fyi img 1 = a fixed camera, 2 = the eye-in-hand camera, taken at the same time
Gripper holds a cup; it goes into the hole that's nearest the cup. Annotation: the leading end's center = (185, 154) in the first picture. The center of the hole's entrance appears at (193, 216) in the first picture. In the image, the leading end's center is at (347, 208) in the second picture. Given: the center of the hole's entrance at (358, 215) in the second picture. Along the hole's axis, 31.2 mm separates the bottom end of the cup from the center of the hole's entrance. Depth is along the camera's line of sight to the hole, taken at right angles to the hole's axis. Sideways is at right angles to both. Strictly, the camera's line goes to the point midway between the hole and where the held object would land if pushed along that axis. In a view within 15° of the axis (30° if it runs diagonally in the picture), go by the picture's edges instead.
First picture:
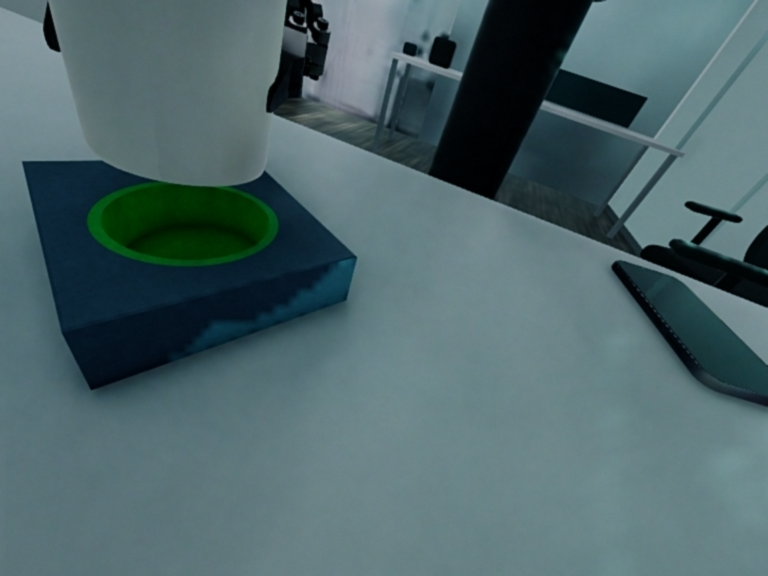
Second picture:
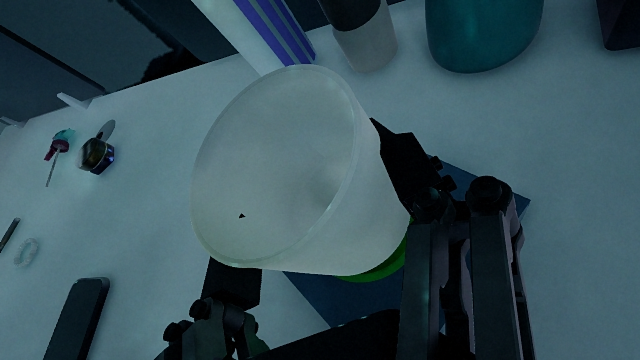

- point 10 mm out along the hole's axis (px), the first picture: (191, 200)
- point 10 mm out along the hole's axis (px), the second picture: (353, 210)
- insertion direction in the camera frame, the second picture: [0.47, 0.39, 0.79]
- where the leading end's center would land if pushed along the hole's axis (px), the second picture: (365, 222)
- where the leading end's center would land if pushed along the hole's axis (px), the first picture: (192, 210)

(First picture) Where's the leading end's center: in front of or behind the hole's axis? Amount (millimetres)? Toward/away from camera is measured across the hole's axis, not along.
behind, 7.5 mm

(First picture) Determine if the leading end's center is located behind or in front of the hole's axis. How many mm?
behind, 7.5 mm

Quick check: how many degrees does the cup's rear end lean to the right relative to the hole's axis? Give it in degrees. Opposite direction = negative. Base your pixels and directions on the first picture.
3

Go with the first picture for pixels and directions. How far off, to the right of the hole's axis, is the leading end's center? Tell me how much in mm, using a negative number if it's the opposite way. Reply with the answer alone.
-0.4
